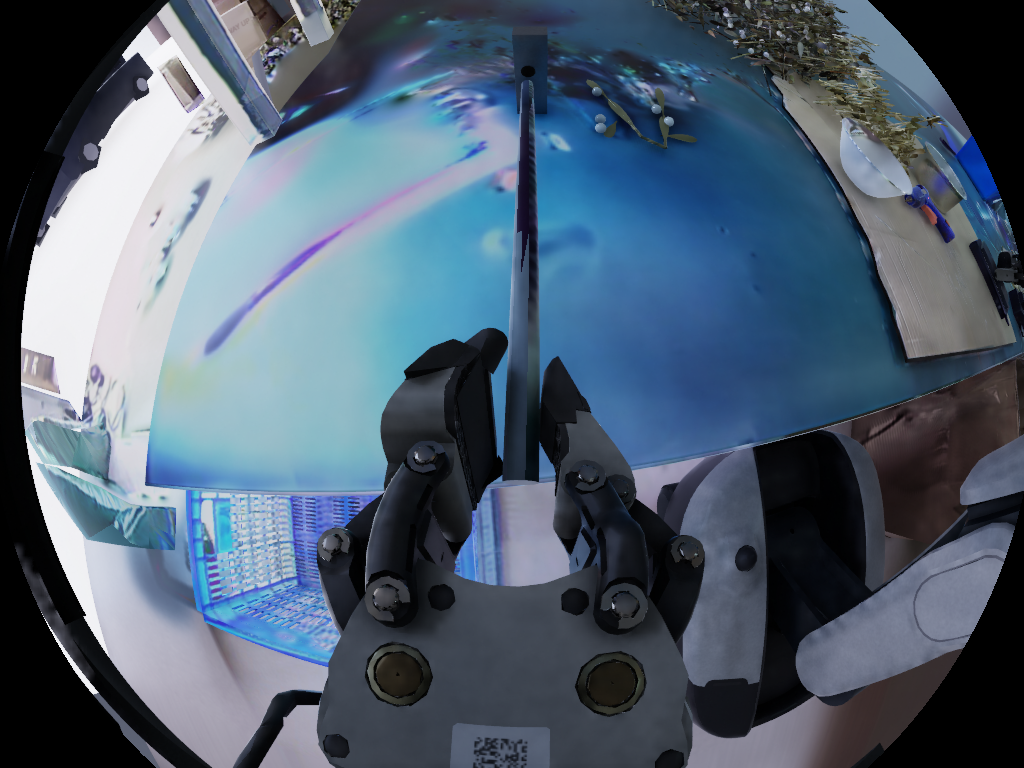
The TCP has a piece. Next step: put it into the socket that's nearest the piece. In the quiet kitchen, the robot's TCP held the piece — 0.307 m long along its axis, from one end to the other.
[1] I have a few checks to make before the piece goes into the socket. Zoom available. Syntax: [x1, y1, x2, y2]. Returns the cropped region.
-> [480, 30, 580, 130]
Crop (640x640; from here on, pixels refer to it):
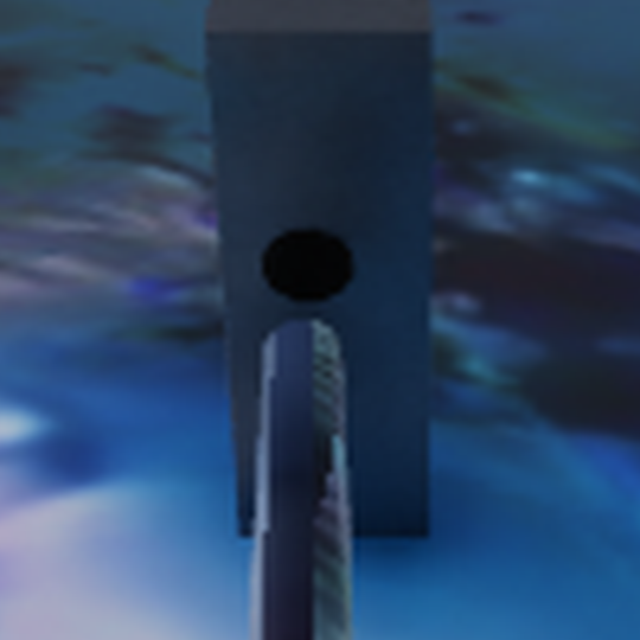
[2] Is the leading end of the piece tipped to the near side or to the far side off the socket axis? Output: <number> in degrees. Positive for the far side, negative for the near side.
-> 10
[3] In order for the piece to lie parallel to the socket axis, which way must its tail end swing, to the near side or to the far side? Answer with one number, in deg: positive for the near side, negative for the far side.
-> -10
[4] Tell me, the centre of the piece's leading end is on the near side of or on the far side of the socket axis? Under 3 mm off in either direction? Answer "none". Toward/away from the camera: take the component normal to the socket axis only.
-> Far side
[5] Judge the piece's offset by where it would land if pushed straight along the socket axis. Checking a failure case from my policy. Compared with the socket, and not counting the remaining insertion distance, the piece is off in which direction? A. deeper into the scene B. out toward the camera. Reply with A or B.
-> A
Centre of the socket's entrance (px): (307, 265)
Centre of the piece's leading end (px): (303, 352)
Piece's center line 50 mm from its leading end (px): (302, 481)
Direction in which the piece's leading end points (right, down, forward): [0.03, -0.92, 0.40]
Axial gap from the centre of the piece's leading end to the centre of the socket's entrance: 14 mm
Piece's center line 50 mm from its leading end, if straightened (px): (292, 540)
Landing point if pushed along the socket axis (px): (305, 309)
